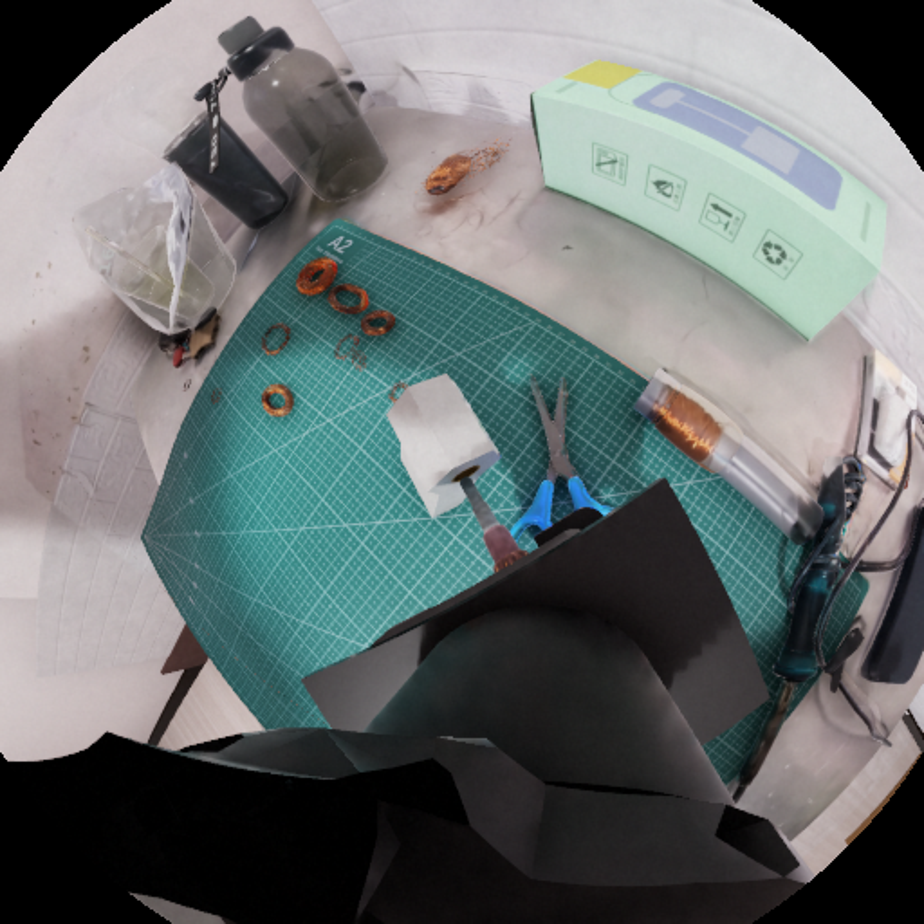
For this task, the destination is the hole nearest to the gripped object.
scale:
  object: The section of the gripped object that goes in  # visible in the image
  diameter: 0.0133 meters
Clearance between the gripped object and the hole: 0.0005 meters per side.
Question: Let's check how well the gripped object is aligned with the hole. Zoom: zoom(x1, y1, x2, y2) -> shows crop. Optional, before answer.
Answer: zoom(340, 390, 530, 580)
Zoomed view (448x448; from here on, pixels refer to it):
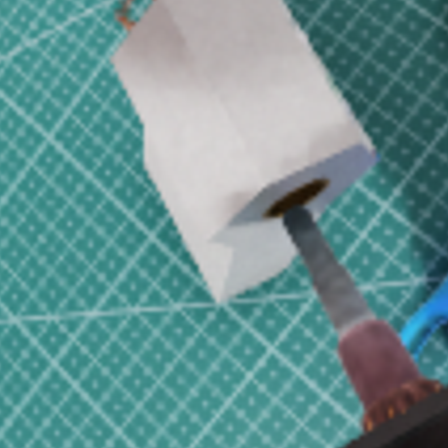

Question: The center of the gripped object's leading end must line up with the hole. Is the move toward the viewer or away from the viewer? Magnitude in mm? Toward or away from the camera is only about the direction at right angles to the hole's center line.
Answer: Hard to tell from this view: somewhere between 3 mm toward and 13 mm away. I'd look again from closer, or from another side.

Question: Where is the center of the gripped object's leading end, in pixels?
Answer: (293, 211)

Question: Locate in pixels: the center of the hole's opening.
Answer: (296, 199)

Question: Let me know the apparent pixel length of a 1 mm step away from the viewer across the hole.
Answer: 1.1

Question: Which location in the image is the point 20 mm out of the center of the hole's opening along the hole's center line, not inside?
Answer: (342, 279)

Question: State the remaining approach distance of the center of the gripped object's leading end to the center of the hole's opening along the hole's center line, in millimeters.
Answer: 2 mm

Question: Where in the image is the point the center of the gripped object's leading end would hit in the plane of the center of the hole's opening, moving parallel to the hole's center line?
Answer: (288, 204)

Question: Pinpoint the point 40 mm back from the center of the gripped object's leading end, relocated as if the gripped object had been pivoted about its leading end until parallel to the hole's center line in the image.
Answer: (385, 374)
